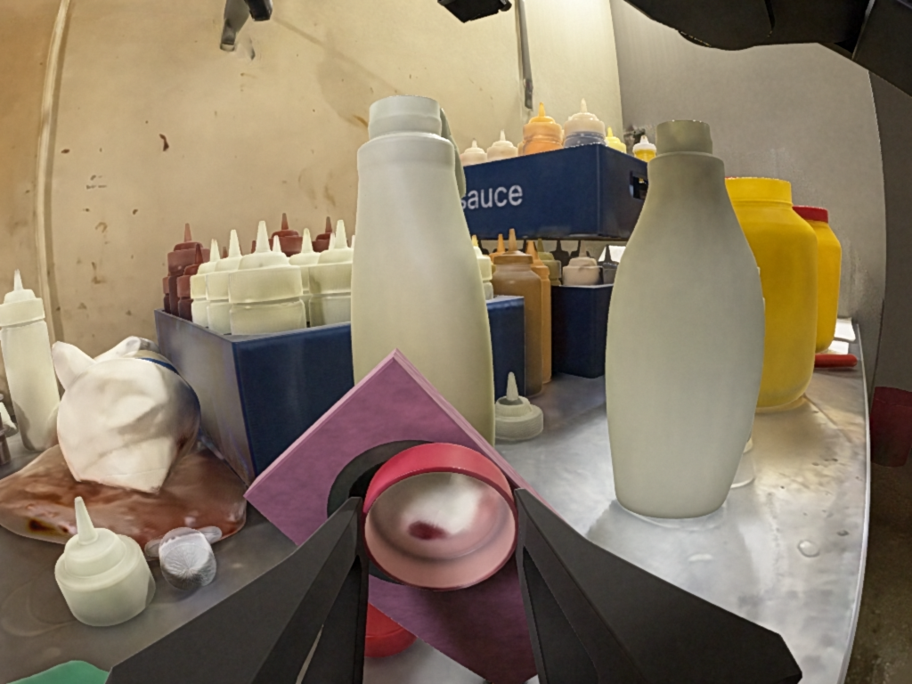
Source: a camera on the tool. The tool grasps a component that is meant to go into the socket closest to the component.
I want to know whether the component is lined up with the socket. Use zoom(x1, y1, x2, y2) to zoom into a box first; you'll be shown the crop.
zoom(270, 300, 590, 620)
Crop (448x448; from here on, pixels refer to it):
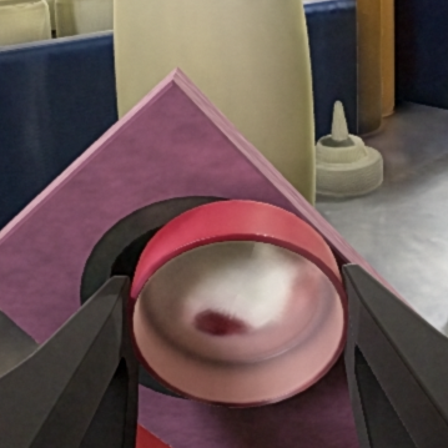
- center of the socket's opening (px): [202, 308]
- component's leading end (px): [236, 284]
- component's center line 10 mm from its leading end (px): [238, 315]
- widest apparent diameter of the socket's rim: 200 px
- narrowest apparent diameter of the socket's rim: 164 px
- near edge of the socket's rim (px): [204, 219]
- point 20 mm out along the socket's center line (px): [198, 370]
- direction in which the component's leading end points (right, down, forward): [-0.05, -0.24, 0.97]
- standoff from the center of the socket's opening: 0.3 cm
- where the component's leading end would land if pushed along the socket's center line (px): [236, 275]
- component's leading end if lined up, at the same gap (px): [202, 318]
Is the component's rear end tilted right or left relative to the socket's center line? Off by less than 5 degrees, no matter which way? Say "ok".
ok
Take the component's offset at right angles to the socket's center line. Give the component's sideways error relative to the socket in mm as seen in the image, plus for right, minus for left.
+6 mm
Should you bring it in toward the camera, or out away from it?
Out away from it
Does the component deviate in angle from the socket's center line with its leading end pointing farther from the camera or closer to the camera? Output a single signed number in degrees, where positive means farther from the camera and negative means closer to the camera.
-3
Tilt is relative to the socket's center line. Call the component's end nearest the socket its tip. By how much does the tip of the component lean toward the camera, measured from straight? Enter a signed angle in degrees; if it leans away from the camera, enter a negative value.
3°
